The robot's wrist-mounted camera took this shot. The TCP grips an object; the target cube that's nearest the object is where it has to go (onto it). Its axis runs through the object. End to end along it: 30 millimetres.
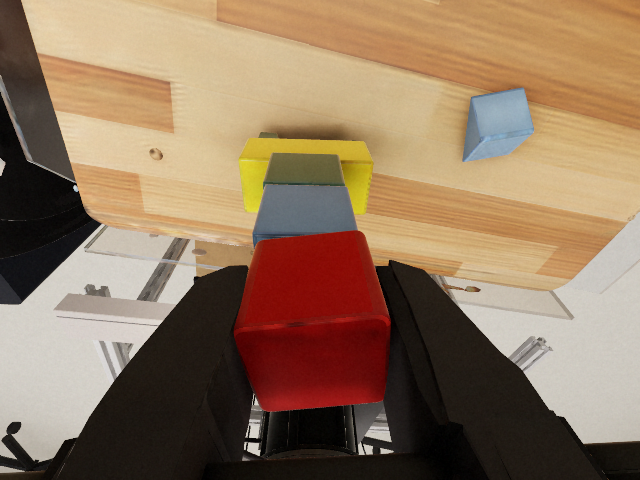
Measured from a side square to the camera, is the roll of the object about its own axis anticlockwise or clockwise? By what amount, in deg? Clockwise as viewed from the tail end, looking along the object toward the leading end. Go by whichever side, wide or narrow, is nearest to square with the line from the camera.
5° anticlockwise
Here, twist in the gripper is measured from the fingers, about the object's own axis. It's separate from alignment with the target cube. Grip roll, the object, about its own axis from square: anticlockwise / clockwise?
anticlockwise
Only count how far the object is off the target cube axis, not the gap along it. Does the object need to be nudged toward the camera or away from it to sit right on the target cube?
Away from it
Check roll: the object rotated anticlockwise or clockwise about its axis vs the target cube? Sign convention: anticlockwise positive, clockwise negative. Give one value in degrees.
8
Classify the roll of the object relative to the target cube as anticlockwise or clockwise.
anticlockwise
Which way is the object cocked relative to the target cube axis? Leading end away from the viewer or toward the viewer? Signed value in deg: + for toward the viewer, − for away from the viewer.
-4
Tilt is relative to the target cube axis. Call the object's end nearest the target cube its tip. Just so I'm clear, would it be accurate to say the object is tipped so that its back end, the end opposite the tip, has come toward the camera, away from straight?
Yes
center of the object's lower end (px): [315, 276]
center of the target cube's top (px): [305, 274]
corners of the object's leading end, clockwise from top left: [253, 239], [365, 227], [367, 307], [273, 316]
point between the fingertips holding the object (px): [315, 300]
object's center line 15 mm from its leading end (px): [316, 315]
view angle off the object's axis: 39°
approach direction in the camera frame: [-0.03, -0.60, 0.80]
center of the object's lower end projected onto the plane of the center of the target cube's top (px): [314, 272]
